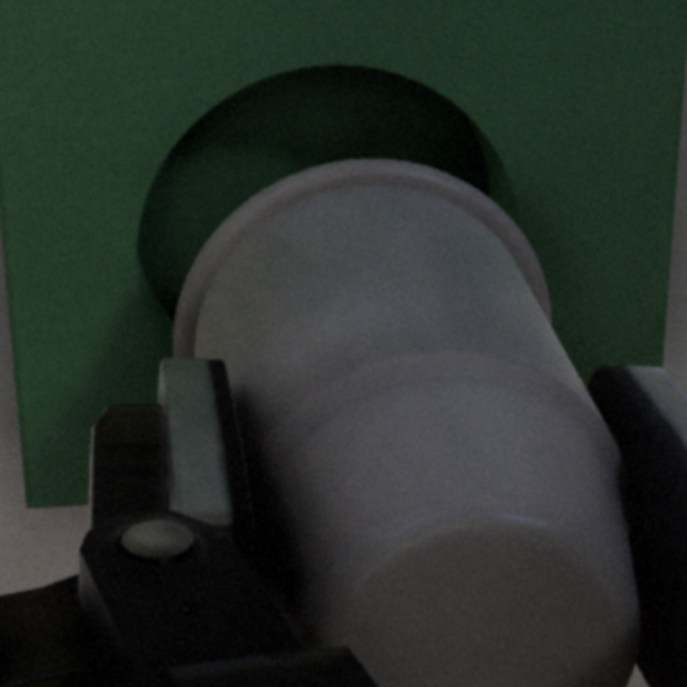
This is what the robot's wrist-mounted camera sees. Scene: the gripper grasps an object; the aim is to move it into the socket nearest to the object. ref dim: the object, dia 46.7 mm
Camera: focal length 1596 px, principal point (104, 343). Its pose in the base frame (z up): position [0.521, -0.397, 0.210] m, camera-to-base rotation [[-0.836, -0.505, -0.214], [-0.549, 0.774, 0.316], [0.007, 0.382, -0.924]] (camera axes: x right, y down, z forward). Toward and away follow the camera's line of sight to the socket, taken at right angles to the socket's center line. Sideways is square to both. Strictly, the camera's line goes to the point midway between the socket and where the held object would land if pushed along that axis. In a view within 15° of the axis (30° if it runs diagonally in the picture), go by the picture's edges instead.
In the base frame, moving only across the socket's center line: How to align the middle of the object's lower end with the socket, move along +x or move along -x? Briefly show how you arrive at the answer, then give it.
Move right ≈ 0.1 mm, along [-0.54, -0.84, 0.00]
Move farther from the camera ≈ -7.4 mm, along [-0.84, 0.54, 0.00]
x: 0.1 × -0.54 + -7.4 × -0.84 = 6.2 mm
Final answer: +x
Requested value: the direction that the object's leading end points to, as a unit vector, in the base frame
[-0.01, -0.02, -1.00]
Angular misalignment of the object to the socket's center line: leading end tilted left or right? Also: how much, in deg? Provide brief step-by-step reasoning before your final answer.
Leading end at (358, 333)
50 mm back along its center line: (430, 533)
If it were straight, that would be at (438, 528)
The difference has a component of 9.2 px left
At about 10.47 px/mm, that's 9.2 / 10.47 = 0.9 mm
Its back end leans asin(0.9 / 50) = 1° that way, so its leading end points right
Final answer: right, 1 deg
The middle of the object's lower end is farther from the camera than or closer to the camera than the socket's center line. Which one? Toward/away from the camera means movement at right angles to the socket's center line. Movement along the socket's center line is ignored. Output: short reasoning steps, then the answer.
Leading end at (358, 333), socket at (327, 254)
Gap along the axis ≈ 10.6 mm
Pushed straight in, it lands at (346, 303)
Its miss has a component of 52.3 px farther from the camera
Scale that way ≈ 7.1 px/mm
Offset = 52.3 / 7.1 = 7.4 mm
Final answer: farther
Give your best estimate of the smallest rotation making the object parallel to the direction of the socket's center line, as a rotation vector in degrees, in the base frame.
[1, 0, 0]
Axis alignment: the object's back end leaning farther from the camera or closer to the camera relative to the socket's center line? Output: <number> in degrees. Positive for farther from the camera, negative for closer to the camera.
0
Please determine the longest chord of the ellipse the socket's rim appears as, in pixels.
386 px
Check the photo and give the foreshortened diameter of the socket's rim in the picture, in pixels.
356 px
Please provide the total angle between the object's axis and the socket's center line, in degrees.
1 deg
